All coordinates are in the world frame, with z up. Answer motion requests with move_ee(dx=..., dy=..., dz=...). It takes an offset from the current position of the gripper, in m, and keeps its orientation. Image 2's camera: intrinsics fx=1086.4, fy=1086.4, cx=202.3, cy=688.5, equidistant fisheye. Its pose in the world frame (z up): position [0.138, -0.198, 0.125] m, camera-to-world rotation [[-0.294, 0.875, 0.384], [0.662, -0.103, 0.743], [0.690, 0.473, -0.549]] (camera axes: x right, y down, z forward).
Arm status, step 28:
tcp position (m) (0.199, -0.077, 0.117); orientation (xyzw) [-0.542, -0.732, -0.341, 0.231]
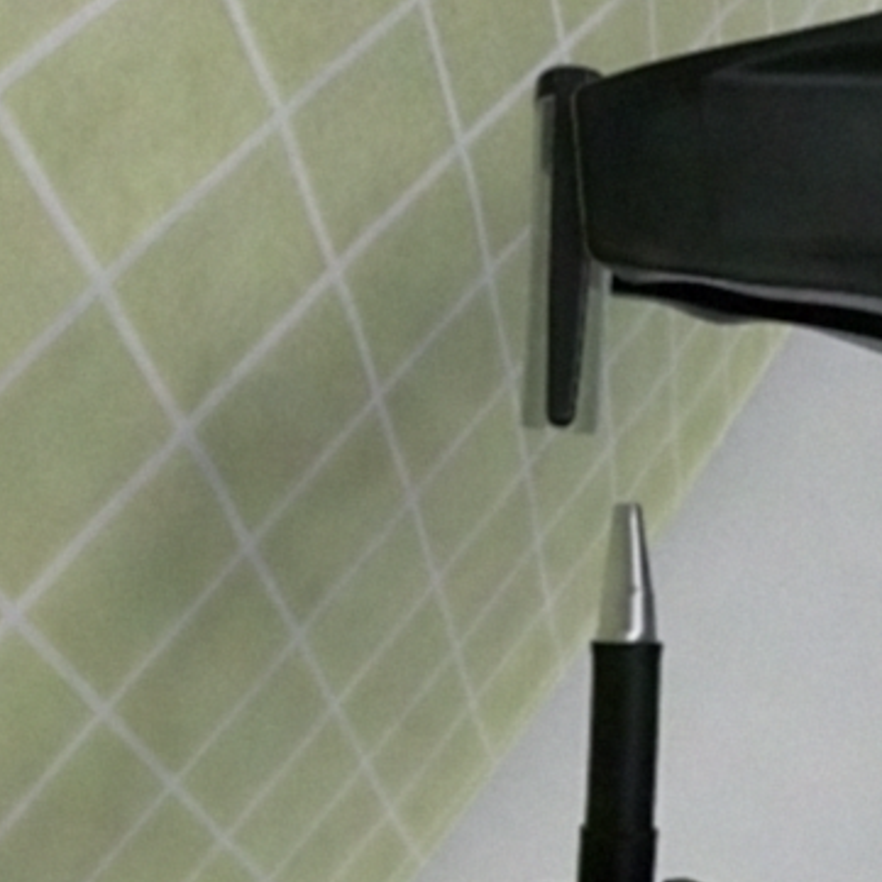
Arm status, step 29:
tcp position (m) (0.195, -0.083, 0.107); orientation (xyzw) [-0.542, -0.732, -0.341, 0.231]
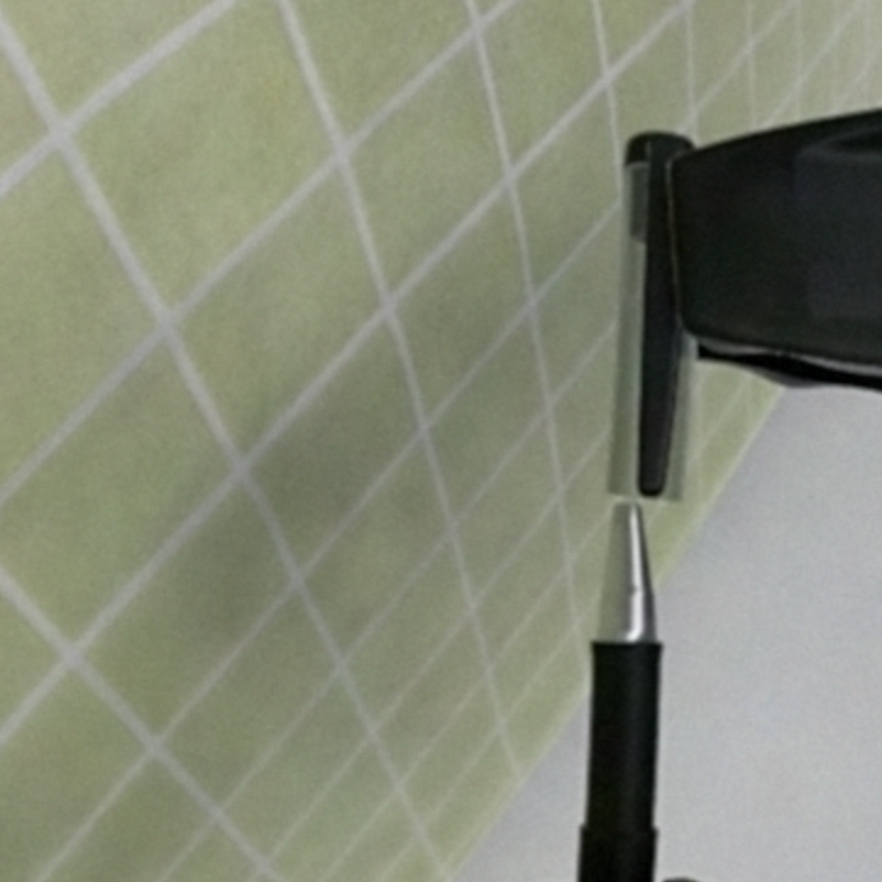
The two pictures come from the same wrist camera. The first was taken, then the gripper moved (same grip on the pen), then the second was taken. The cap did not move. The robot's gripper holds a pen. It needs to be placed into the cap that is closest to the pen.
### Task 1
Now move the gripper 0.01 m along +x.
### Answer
move_ee(dx=0.010, dy=0.000, dz=0.000)
